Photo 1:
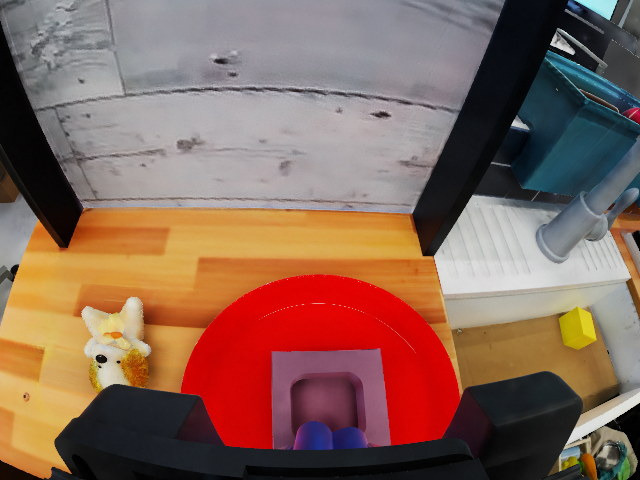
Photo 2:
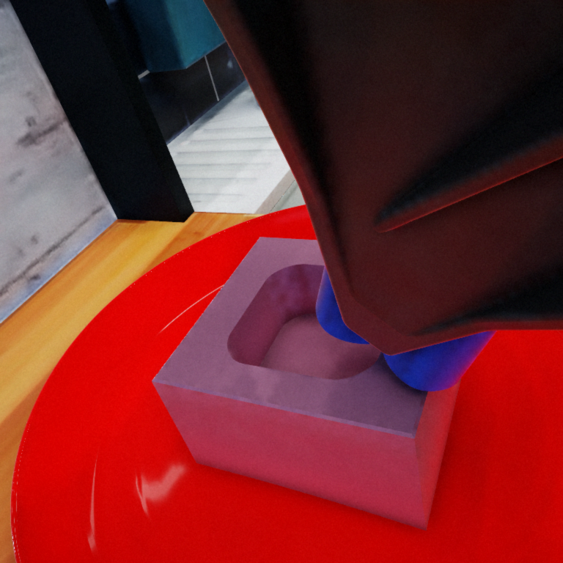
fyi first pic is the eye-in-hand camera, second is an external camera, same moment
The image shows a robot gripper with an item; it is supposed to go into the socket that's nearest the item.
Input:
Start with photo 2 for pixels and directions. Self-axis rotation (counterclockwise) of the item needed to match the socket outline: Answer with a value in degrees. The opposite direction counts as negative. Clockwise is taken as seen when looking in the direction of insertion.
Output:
13

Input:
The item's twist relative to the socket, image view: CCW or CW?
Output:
CW

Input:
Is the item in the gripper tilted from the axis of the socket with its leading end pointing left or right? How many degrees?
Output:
left, 17°

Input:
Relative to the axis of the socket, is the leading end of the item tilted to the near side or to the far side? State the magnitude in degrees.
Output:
far side, 17°

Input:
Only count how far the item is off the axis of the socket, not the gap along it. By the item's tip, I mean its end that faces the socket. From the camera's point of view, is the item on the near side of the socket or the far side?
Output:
The near side.

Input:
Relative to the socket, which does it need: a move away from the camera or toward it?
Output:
away

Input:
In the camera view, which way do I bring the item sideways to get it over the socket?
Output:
To the left

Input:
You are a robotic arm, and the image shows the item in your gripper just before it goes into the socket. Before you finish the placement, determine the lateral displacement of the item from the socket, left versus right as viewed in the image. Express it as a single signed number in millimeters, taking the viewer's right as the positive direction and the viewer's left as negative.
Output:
+22.3 mm
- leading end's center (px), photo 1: (328, 454)
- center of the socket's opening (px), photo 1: (328, 407)
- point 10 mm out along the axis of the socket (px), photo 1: (330, 406)
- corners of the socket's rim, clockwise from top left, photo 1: (289, 373), (361, 370), (367, 440), (292, 445)
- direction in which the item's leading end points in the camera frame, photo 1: [0.01, 0.20, 0.98]
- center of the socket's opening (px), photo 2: (315, 314)
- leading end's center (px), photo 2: (406, 306)
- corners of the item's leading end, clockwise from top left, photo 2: (378, 226), (507, 297), (443, 408), (300, 316)
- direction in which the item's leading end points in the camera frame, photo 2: [-0.08, 0.60, 0.80]
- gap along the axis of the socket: 8.9 mm
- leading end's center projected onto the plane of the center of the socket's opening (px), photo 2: (410, 334)
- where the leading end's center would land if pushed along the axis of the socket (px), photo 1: (325, 453)

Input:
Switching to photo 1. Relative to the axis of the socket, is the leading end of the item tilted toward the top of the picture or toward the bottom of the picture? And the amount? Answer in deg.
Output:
up, 23°

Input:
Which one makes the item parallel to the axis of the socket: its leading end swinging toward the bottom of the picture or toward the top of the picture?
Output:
down
